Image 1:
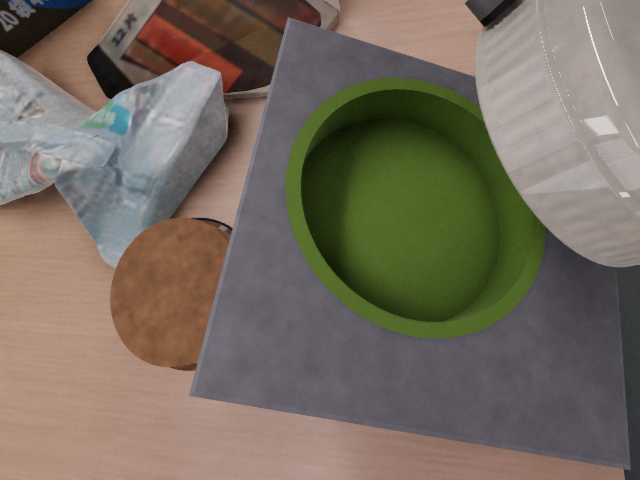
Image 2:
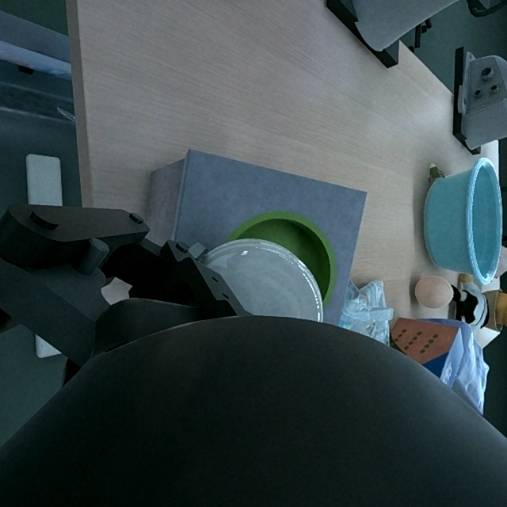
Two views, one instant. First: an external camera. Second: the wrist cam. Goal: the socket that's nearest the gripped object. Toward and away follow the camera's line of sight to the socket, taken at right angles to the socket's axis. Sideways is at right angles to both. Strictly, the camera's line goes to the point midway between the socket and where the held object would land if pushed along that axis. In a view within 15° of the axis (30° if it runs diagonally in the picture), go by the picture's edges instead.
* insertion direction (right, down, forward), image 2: [-0.27, -0.13, 0.95]
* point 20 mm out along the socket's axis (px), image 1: (459, 165)
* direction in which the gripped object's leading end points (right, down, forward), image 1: [-0.45, 0.26, 0.85]
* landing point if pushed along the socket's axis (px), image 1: (499, 181)
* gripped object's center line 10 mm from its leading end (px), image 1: (621, 106)
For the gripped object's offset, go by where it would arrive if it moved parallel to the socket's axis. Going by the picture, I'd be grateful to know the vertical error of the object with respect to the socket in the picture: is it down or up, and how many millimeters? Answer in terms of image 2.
Down, 7.1 mm
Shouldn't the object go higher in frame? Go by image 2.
Yes
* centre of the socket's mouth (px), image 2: (278, 276)
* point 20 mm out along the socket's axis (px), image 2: (290, 283)
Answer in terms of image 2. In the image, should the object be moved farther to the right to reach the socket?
Yes
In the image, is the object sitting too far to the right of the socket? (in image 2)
No
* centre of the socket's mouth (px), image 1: (423, 195)
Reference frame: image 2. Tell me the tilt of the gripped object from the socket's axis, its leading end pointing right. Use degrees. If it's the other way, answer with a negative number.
15
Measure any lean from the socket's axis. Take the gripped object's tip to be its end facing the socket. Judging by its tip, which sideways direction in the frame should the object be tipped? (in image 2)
Left
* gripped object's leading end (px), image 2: (250, 304)
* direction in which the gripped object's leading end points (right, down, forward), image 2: [-0.02, -0.13, 0.99]
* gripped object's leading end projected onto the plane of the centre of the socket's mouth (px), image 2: (237, 290)
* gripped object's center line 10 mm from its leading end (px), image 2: (250, 310)
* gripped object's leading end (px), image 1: (577, 129)
